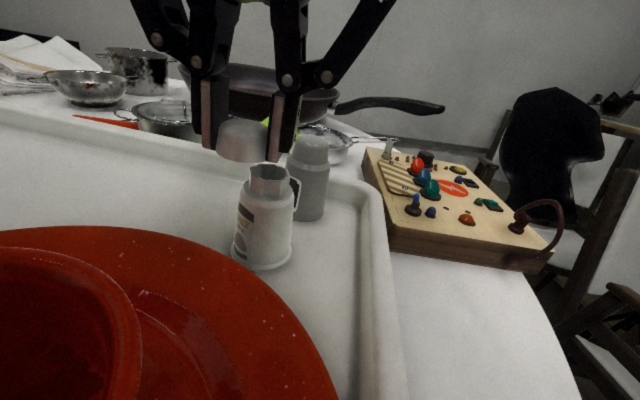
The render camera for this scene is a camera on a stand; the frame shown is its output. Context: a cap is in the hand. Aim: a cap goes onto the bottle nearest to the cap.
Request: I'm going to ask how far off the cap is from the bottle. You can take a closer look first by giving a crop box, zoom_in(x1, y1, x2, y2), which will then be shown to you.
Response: zoom_in(160, 80, 310, 230)
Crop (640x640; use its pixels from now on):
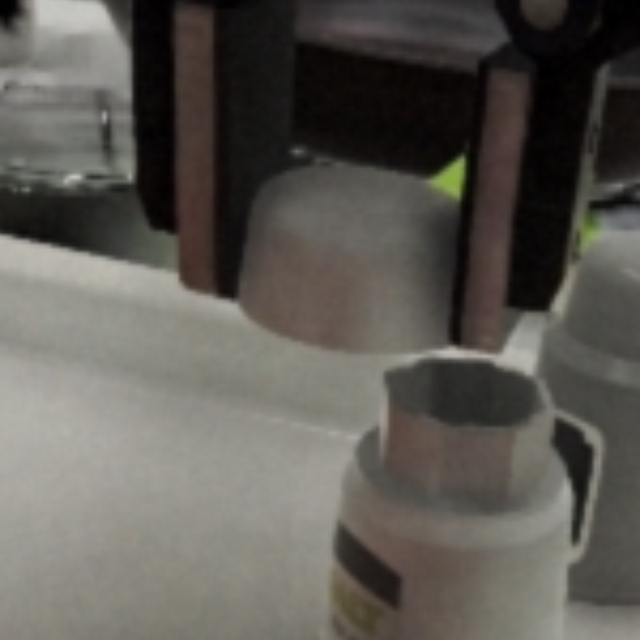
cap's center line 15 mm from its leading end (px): [368, 199]
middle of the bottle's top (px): [470, 392]
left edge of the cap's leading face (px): [238, 292]
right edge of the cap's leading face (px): [480, 321]
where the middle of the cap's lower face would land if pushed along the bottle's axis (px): [356, 399]
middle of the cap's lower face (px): [361, 307]
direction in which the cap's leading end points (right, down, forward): [-0.19, 0.86, 0.48]
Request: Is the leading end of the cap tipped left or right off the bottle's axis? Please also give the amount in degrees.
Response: 0 degrees
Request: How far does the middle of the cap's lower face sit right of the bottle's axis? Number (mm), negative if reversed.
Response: -16.1
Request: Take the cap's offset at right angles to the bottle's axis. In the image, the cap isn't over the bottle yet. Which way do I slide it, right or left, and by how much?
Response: Right, 16.1 mm
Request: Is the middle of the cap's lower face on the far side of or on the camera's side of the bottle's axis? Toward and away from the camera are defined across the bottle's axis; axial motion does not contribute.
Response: camera's side
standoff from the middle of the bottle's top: 14.2 mm
